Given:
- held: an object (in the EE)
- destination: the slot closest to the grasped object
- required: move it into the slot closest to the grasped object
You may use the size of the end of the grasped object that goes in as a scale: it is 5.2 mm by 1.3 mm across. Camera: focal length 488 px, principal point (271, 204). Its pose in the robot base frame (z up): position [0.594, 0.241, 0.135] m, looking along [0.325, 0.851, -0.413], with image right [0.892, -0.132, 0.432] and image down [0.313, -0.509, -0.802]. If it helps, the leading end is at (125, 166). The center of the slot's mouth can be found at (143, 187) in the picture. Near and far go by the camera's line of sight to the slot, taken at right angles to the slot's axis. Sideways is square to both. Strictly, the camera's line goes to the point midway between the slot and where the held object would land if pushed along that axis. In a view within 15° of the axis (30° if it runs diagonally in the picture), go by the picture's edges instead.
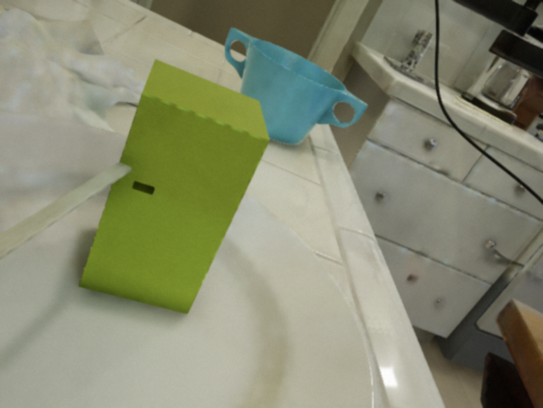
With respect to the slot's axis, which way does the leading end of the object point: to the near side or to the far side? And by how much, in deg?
2° to the far side
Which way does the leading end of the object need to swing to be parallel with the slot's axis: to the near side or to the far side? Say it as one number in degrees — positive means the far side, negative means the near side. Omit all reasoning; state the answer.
-2
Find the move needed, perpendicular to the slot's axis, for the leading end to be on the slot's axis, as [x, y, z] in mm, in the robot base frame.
[7.7, -0.2, -5.8]
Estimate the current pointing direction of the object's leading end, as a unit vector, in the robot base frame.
[0.35, 0.94, 0.00]
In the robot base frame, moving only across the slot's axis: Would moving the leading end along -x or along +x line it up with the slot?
+x
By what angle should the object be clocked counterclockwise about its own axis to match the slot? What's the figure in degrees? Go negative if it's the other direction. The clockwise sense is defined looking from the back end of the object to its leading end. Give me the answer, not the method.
-4
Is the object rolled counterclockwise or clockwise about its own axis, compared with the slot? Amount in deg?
4° counterclockwise
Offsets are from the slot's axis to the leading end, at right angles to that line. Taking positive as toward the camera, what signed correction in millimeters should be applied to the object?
-6.4 mm
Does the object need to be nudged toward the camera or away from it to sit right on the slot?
Away from it
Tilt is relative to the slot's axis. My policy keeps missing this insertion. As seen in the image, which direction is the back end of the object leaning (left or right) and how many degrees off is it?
Left, 19 degrees
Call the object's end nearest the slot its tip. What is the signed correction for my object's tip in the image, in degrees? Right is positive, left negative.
-19°
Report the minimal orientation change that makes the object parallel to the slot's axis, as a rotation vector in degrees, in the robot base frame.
[0, 0, 19]
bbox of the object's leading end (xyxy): [117, 161, 132, 171]
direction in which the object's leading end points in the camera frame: [0.19, -0.36, 0.91]
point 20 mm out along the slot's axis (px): (135, 220)
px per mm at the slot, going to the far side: 2.7
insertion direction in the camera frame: [-0.11, -0.50, 0.86]
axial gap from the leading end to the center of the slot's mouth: 1.3 mm
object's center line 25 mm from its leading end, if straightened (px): (111, 206)
